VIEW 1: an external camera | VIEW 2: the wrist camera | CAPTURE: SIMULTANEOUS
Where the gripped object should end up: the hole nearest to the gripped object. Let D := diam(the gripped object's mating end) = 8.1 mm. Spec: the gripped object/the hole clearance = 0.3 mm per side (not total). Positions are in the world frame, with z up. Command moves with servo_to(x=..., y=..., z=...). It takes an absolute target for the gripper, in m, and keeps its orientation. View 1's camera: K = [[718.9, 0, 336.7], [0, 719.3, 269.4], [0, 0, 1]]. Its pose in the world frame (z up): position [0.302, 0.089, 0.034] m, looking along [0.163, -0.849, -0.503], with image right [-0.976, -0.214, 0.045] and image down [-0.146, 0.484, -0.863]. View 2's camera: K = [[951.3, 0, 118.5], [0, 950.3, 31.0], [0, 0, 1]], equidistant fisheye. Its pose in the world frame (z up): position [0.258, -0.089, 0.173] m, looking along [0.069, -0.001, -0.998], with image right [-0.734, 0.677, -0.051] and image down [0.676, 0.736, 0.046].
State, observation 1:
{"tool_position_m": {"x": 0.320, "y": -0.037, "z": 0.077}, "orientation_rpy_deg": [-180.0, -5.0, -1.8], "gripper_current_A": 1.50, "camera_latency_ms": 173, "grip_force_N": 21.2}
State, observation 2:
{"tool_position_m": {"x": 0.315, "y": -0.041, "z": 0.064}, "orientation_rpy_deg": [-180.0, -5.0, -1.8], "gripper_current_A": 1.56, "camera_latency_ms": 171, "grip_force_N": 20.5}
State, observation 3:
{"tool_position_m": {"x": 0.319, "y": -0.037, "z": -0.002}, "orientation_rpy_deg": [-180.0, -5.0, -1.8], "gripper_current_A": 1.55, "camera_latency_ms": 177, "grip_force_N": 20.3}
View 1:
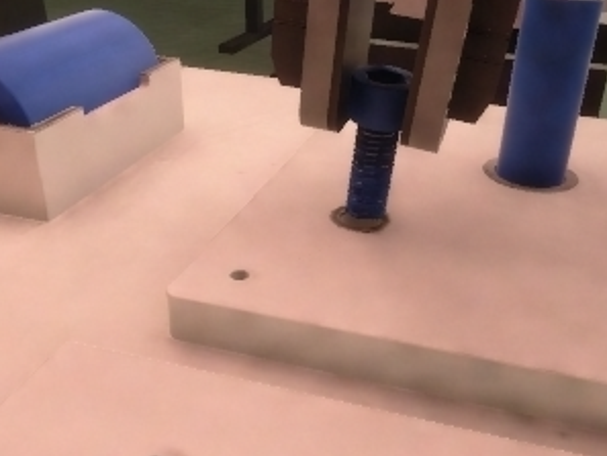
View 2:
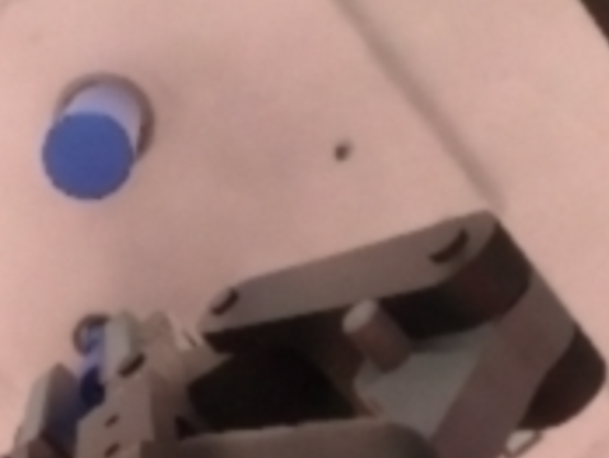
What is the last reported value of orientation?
[-180.0, -5.0, -1.8]
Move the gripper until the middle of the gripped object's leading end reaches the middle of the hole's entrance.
servo_to(x=0.320, y=-0.037, z=-0.004)
